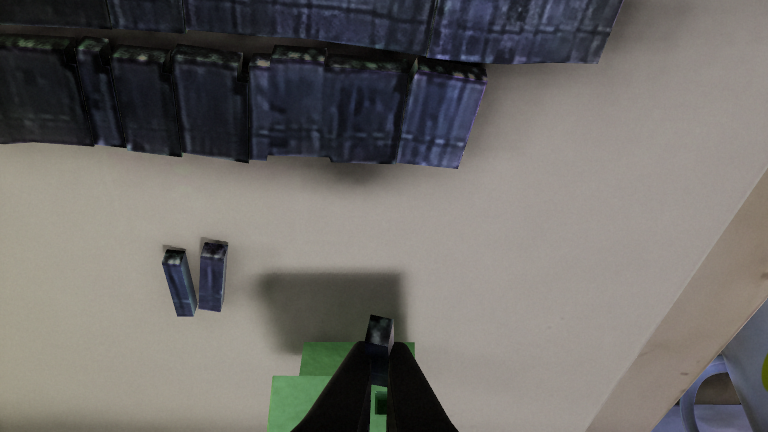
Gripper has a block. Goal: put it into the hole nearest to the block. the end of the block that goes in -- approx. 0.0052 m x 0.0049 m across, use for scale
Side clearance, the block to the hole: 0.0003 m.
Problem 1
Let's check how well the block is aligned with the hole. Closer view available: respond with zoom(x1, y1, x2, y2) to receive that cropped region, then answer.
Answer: zoom(290, 292, 430, 432)
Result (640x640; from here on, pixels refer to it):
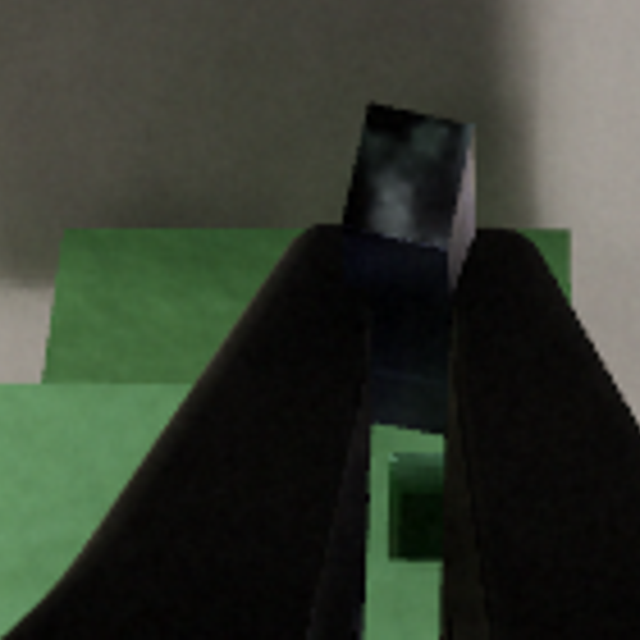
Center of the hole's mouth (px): [442, 506]
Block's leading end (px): [412, 374]
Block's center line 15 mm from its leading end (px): [388, 250]
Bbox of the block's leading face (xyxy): [347, 311, 476, 438]
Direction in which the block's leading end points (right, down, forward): [0.06, 0.55, 0.83]
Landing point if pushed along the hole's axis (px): [438, 499]
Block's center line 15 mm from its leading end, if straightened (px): [394, 285]
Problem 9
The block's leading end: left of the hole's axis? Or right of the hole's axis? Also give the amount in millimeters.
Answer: 0.2 mm left
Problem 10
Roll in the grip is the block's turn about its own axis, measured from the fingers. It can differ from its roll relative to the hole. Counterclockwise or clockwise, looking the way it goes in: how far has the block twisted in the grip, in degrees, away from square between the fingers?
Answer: clockwise, 10 degrees
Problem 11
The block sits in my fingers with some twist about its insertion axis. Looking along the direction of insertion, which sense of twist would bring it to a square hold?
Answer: Counterclockwise
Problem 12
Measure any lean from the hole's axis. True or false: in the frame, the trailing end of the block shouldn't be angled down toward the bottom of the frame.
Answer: False
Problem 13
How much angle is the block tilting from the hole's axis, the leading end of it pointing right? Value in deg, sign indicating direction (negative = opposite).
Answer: 1
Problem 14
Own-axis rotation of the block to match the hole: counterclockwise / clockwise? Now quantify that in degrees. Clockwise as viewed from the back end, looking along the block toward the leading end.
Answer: 10° counterclockwise
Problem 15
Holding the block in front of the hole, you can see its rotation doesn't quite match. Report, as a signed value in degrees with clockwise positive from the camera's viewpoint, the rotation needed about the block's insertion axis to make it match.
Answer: -10 degrees
